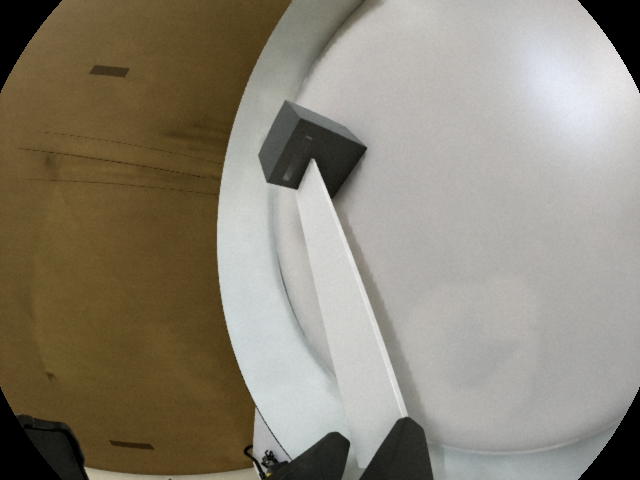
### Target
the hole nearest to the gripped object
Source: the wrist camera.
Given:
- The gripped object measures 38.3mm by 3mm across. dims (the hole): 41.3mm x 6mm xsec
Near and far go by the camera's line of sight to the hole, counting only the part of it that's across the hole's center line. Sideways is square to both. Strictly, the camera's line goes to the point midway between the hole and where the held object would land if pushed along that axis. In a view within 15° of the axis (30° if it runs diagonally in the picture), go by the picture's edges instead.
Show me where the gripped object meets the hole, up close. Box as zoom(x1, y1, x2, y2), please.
zoom(230, 60, 430, 260)
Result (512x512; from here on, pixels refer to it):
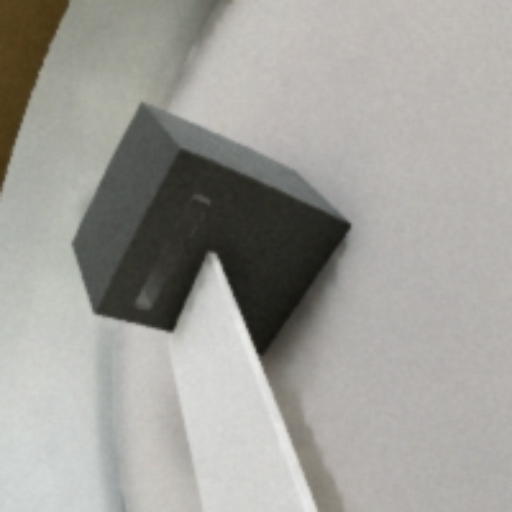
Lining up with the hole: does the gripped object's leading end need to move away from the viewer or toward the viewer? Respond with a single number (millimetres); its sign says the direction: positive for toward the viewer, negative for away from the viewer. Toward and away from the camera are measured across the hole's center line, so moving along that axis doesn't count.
19.6
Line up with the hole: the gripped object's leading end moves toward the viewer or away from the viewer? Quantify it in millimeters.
Toward, 19.6 mm
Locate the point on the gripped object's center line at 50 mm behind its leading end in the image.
[216, 387]
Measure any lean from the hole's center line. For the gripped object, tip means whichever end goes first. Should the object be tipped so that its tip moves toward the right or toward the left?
Its tip should move toward the left.
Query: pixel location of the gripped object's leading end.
[190, 299]
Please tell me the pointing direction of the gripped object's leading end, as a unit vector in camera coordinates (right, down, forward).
[-0.19, -0.69, 0.70]
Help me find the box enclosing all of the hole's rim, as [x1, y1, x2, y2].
[135, 198, 208, 307]
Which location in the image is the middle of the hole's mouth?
[170, 254]
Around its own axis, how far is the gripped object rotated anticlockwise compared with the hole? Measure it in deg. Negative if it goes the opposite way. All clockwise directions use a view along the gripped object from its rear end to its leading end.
6
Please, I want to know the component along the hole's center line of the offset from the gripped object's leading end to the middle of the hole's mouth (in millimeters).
1.2 mm
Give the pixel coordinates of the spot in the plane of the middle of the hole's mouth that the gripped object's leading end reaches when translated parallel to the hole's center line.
[189, 297]
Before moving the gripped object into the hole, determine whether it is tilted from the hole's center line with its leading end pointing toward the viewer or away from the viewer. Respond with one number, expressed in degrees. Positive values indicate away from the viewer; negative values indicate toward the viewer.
9
